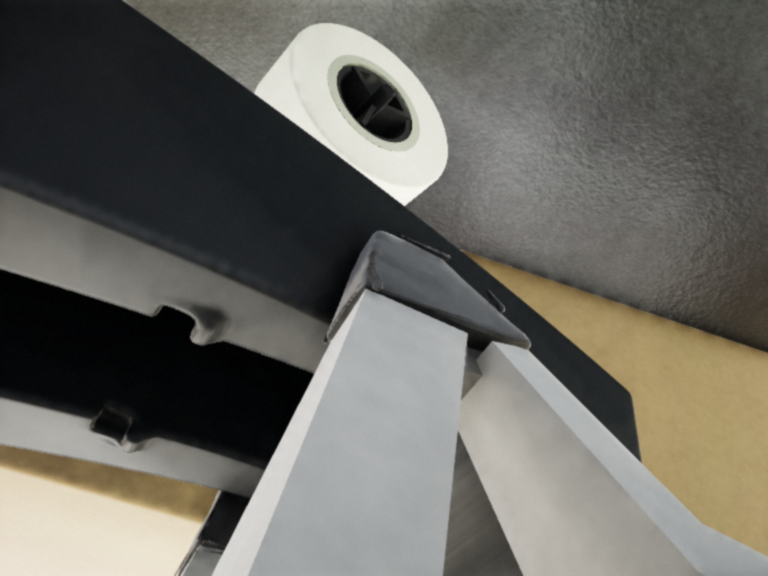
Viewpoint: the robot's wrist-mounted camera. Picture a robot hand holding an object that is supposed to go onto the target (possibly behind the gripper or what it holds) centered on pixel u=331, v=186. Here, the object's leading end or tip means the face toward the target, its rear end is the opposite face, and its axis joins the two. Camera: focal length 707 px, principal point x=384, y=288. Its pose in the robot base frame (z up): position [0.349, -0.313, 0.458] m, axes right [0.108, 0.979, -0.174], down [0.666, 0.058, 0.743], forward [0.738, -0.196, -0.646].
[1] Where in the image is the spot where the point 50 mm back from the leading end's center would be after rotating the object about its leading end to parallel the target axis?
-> x=214, y=490
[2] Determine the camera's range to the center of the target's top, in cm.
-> 17.2 cm
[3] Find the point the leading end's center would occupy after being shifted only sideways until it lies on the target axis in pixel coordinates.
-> x=297, y=286
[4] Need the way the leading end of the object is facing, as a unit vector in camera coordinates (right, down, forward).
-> [0.15, -0.58, 0.80]
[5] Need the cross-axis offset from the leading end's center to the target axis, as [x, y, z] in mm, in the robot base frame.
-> [8.5, -1.6, 0.0]
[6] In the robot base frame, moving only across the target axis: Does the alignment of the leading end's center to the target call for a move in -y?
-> yes
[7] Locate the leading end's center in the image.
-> x=296, y=258
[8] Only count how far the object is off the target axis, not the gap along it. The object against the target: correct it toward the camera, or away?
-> away
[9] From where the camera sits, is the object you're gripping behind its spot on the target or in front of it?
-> In front
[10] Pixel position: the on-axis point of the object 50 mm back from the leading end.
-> x=210, y=449
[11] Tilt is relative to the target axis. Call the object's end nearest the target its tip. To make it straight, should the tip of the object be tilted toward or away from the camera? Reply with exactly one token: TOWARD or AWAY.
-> TOWARD
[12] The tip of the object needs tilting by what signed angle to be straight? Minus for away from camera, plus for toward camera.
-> +13°
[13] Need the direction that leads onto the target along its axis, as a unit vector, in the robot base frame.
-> [0.00, 0.00, -1.00]
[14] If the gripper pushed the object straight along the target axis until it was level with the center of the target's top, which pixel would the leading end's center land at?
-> x=332, y=158
